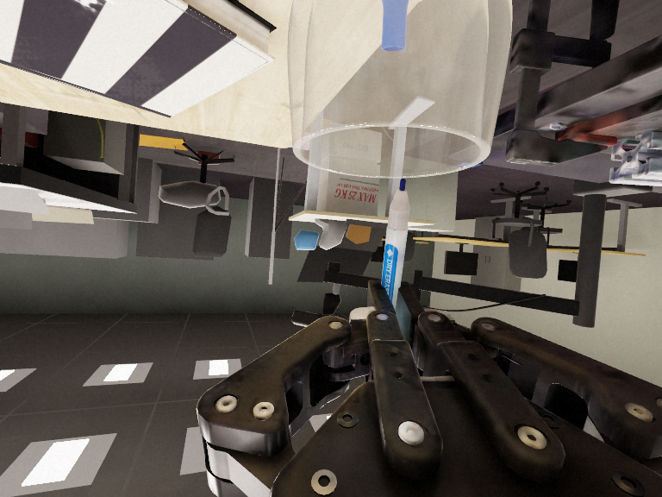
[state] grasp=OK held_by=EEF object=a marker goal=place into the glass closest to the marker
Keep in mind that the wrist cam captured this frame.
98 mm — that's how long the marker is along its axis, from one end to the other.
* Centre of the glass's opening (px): [386, 158]
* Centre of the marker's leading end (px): [403, 178]
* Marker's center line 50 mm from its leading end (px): [391, 278]
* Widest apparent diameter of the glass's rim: 179 px
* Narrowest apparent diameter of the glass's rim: 50 px
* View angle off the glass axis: 74.9°
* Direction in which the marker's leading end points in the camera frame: [0.01, -0.89, -0.45]
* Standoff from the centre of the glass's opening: 7.4 mm
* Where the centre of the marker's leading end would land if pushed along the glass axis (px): [404, 161]
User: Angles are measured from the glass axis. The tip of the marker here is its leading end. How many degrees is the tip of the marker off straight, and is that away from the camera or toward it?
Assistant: 26.0°, toward the camera
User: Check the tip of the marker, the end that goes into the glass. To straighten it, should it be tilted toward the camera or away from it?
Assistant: Away from it
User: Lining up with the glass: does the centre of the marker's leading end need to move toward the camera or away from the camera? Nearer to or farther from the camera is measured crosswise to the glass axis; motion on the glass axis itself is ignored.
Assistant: Toward
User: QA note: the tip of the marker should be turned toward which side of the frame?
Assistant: Left
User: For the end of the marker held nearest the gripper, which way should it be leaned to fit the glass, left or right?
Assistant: right
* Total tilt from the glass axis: 26.1°
